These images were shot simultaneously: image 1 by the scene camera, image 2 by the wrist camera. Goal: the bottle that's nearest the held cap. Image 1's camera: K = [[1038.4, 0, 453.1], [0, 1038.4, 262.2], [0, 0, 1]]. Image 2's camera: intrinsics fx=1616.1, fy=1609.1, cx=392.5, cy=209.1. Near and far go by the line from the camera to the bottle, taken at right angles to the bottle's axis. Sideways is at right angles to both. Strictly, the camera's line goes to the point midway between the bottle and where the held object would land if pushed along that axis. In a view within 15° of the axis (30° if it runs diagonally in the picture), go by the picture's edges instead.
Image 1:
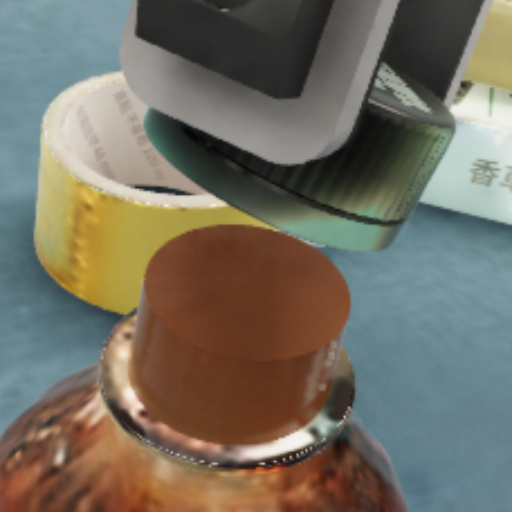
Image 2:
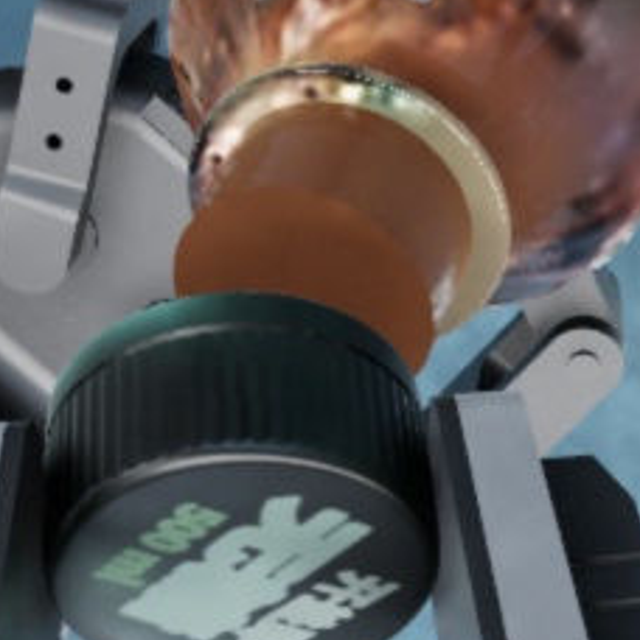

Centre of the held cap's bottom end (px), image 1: (273, 179)
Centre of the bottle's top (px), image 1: (250, 287)
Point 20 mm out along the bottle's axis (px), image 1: (275, 153)
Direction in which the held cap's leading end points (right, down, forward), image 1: [-0.48, 0.83, 0.28]
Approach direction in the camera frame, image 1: [-0.26, 0.76, 0.60]
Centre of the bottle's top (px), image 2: (300, 303)
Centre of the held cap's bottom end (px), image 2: (236, 422)
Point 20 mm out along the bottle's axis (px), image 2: (219, 447)
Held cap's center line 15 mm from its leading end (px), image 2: (240, 571)
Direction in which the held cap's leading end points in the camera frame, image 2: [-0.09, -0.66, 0.75]
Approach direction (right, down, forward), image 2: [0.28, -0.54, 0.79]
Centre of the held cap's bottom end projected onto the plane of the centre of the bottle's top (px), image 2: (302, 306)
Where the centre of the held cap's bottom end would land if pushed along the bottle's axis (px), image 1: (252, 287)
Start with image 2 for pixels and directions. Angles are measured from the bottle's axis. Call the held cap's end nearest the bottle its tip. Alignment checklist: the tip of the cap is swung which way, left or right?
left
